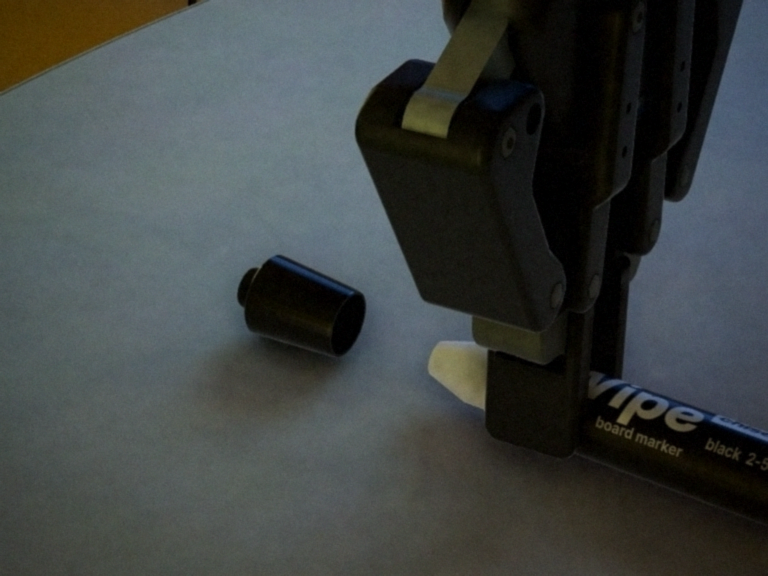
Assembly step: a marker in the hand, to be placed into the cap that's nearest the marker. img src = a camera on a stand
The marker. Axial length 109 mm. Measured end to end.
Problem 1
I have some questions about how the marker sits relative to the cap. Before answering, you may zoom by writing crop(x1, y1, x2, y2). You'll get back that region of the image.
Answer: crop(300, 240, 500, 440)
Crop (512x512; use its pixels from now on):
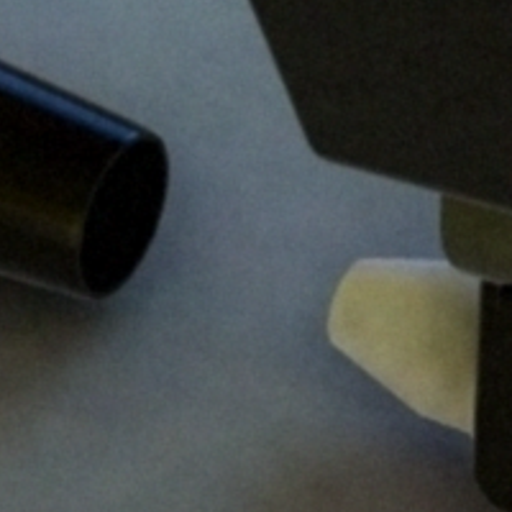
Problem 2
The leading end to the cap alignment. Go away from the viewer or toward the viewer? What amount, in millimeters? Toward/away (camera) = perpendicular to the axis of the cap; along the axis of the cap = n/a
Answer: Toward, 1 mm
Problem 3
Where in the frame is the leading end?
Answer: (350, 302)
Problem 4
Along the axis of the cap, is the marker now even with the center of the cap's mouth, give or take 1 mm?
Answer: No
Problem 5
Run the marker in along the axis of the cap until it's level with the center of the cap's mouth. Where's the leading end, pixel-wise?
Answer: (126, 217)
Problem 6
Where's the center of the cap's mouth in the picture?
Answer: (123, 215)
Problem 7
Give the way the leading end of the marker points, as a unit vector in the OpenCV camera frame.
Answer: [-0.86, -0.31, 0.41]
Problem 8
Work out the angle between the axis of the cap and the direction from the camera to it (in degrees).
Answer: 65 degrees
